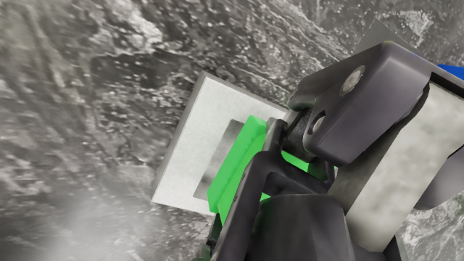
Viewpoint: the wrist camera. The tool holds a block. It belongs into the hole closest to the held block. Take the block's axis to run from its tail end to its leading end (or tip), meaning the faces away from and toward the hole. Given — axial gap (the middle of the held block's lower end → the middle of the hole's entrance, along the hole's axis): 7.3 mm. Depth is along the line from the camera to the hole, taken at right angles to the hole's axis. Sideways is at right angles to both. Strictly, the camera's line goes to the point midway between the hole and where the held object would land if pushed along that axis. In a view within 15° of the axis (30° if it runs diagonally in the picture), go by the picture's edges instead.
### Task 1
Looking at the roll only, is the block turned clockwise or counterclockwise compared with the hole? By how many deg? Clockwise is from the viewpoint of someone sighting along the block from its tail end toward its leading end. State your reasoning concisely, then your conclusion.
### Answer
Across its leading end, its midline runs from (225, 199) to (270, 123)
Matched to the hole, that would run from (226, 199) to (269, 122)
So it's rolled about 2° clockwise
So: clockwise, 2°
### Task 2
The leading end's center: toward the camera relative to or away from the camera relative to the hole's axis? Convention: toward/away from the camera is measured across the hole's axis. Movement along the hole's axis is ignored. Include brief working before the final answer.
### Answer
Leading end at (246, 163), hole at (231, 166)
Gap along the axis ≈ 7.3 mm
Pushed straight in, it lands at (244, 157)
Its miss has a component of 2.8 px toward the camera
Scale that way ≈ 1.19 px/mm
Offset = 2.8 / 1.19 = 2.4 mm
So: toward
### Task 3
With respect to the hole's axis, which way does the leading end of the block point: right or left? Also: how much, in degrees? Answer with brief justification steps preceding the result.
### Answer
Leading end at (246, 163)
30 mm back along its center line: (261, 190)
If it were straight, that would be at (261, 190)
The difference has a component of 0.0 px right
At about 1.78 px/mm, that's 0.0 / 1.78 = 0.0 mm
Its tail end leans asin(0.0 / 30) = 0° that way
So: 0°
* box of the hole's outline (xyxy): [192, 118, 272, 207]
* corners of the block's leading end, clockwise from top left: (250, 113), (289, 131), (244, 204), (205, 193)
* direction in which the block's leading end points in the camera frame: [-0.21, -0.39, 0.90]
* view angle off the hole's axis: 34°
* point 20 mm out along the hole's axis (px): (238, 183)
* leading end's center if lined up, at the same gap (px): (234, 172)
